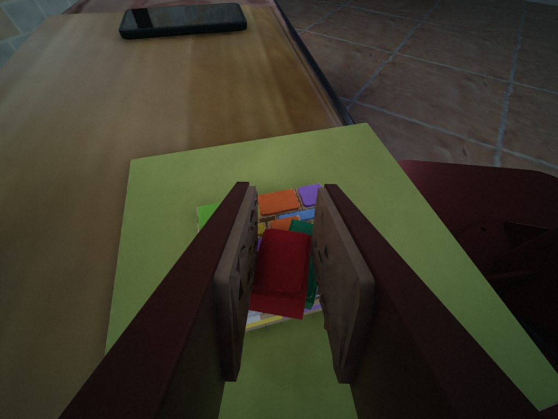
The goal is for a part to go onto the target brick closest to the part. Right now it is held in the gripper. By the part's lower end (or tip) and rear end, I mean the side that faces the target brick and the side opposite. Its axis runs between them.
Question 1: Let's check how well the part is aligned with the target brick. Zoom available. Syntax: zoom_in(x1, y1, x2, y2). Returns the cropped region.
zoom_in(80, 109, 390, 419)
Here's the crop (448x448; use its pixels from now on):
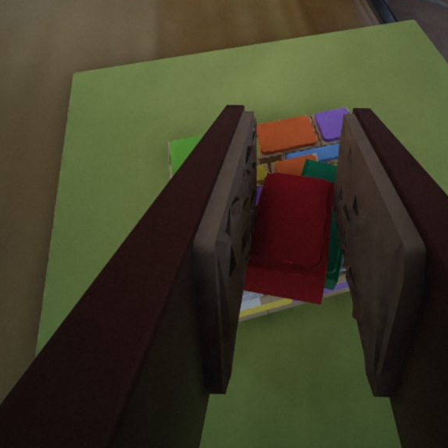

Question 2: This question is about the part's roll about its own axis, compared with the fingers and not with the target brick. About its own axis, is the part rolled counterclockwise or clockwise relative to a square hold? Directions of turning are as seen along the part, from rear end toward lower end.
clockwise

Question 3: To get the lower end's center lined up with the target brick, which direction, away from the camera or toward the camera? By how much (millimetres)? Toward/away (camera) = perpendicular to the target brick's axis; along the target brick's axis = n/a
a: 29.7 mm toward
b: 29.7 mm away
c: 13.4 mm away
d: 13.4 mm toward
c

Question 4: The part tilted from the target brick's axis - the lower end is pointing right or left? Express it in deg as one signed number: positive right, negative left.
3

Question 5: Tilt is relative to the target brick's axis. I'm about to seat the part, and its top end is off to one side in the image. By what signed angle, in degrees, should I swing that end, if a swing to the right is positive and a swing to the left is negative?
3°

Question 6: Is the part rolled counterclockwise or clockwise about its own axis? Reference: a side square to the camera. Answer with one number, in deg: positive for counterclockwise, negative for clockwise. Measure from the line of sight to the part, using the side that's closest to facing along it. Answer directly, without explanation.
-8

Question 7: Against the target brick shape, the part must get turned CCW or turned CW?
CW

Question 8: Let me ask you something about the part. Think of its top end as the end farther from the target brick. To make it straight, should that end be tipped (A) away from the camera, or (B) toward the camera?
B

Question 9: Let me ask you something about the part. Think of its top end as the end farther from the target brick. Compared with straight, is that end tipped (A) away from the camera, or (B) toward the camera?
A

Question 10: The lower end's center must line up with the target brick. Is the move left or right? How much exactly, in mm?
5.7 mm right

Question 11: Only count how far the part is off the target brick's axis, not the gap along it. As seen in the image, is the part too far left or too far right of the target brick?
Too far left

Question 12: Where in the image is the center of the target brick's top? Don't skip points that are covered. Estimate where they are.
(320, 210)

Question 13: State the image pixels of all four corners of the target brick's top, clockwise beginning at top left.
(308, 158), (356, 169), (335, 274), (279, 258)

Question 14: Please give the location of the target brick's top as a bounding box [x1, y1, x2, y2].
[279, 158, 356, 274]

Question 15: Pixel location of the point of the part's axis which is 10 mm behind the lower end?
(292, 217)

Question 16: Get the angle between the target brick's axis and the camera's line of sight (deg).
25

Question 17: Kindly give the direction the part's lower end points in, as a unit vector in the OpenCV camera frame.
[-0.01, 0.76, 0.65]

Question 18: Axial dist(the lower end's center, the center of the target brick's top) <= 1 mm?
no

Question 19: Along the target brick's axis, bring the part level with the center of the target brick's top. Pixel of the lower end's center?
(290, 256)
